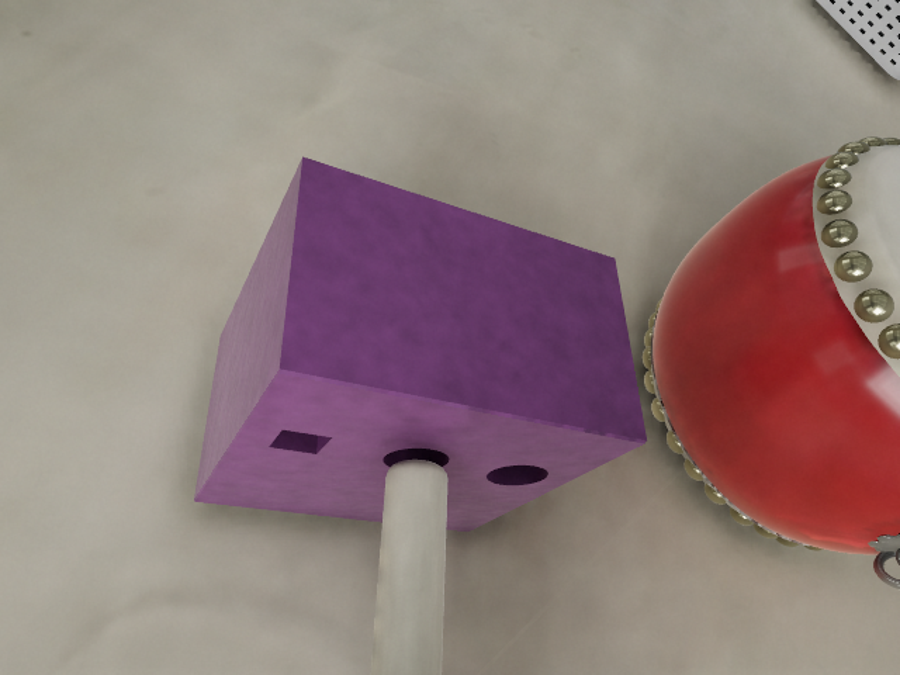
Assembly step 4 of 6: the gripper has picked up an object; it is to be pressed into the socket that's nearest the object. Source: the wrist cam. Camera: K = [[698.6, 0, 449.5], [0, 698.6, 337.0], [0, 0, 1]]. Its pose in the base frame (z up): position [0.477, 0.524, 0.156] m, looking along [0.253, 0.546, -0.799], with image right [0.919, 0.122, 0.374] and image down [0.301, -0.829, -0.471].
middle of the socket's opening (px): (416,460)
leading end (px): (417,466)
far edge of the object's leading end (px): (417,476)
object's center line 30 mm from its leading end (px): (409,608)
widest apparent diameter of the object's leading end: 58 px
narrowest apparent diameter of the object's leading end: 20 px
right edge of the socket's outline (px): (449,459)
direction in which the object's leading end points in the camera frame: [0.03, -0.86, 0.51]
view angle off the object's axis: 70 deg
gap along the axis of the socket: 4.3 mm
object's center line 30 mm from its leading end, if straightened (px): (417,608)
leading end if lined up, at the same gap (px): (416,478)
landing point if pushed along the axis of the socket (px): (417,448)

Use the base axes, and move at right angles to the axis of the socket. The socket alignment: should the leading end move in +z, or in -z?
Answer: -z

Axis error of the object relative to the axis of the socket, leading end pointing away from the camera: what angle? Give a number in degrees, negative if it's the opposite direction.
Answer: 1

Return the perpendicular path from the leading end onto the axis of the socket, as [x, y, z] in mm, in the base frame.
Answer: [2.2, 0.4, -7.2]

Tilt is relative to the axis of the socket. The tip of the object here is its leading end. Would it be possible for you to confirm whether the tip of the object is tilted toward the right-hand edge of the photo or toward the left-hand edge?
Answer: It is tilted toward the right-hand edge.

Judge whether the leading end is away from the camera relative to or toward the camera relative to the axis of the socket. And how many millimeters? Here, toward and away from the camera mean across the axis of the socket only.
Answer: toward, 7.6 mm

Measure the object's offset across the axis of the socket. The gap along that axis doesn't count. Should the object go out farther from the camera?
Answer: Yes

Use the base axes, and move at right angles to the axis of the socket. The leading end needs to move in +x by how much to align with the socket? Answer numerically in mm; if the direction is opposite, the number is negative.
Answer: 2.2

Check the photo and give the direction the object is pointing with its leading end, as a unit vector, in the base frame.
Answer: [-0.10, 0.99, 0.01]

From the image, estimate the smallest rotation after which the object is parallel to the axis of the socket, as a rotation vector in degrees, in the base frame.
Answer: [0, 0, 3]
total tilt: 3 deg
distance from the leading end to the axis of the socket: 7.6 mm
